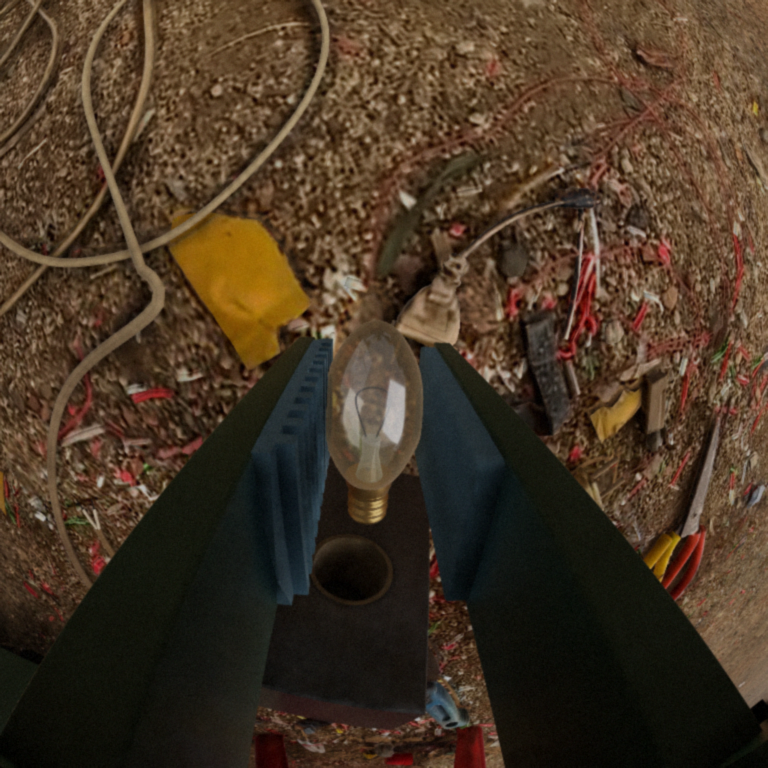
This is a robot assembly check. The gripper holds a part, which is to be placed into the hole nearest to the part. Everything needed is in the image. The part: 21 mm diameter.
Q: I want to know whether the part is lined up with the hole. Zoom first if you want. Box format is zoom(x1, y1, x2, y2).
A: zoom(150, 290, 560, 700)
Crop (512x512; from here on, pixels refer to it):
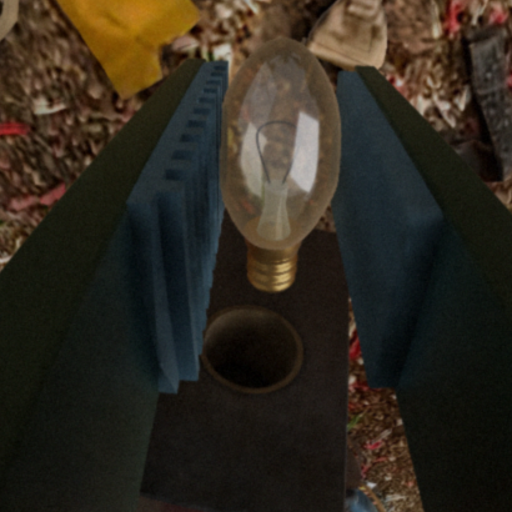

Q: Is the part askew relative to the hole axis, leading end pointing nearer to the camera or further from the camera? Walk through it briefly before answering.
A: If it were straight, the part would be seen about 39° from end-on
It's seen about 47° from end-on
Its back end leans 47 - 39 = 8° further from the camera, so its leading end points nearer to the camera
Answer: nearer

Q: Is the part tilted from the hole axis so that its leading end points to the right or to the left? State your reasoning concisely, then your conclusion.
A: Leading end at (270, 286)
30 mm back along its center line: (279, 147)
If it were straight, that would be at (307, 166)
The difference has a component of 33.9 px to the left
At about 6.37 px/mm, that's 33.9 / 6.37 = 5.3 mm
Its back end leans asin(5.3 / 30) = 10° that way, so its leading end points to the right
Answer: right
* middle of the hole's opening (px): (251, 346)
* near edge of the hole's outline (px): (238, 385)
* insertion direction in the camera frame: [-0.22, 0.84, 0.50]
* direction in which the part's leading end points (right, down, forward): [-0.07, 0.92, 0.37]

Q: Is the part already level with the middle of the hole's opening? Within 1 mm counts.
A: no
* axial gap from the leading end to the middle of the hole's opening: 24.0 mm
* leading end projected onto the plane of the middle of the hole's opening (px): (250, 347)
